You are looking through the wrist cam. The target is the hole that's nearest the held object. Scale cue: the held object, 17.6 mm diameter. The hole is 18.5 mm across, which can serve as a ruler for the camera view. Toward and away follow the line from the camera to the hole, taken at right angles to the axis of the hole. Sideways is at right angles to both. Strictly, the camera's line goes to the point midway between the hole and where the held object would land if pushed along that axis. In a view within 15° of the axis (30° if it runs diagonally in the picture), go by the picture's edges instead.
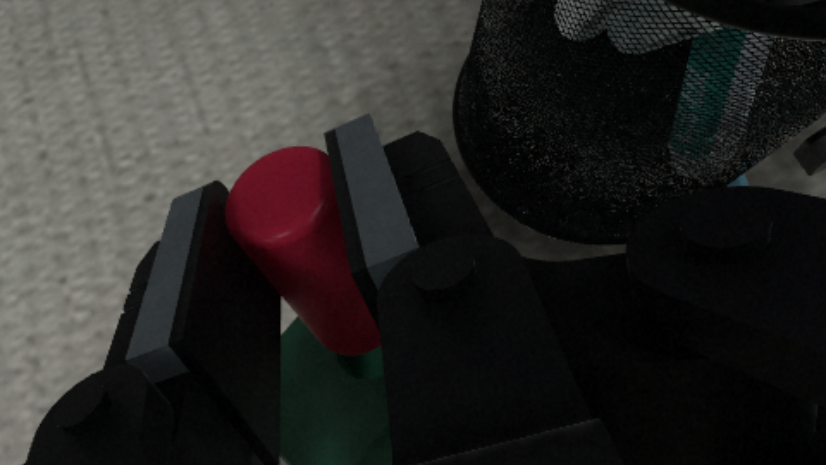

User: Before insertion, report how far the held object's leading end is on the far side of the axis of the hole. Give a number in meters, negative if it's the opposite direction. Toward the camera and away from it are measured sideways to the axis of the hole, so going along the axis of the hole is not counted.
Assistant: 0.0017

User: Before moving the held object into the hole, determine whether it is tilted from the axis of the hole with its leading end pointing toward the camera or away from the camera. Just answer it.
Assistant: away

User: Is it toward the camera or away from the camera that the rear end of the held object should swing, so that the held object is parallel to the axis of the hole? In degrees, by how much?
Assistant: away, 14.3°

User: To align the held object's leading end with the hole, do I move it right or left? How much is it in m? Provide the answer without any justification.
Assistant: right, 0.0001 m

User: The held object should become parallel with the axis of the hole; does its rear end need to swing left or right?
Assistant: left

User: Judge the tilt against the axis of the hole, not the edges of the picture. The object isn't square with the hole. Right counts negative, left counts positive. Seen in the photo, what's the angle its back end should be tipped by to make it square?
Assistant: 4.6°

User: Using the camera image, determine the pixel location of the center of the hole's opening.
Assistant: [379, 335]

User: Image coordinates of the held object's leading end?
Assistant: [360, 314]

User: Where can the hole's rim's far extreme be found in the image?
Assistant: [357, 310]

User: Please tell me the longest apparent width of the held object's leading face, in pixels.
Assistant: 97 px

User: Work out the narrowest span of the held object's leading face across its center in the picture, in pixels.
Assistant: 78 px

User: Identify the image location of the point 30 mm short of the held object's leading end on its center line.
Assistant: [290, 210]

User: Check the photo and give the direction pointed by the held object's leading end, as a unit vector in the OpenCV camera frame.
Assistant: [0.38, 0.51, 0.78]

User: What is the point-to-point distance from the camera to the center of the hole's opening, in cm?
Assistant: 11.4 cm

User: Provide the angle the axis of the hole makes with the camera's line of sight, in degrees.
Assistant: 47.8°

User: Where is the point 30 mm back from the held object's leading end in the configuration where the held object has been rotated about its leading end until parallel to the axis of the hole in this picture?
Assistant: [258, 199]

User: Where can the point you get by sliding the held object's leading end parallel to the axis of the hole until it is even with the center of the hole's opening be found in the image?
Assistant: [374, 330]
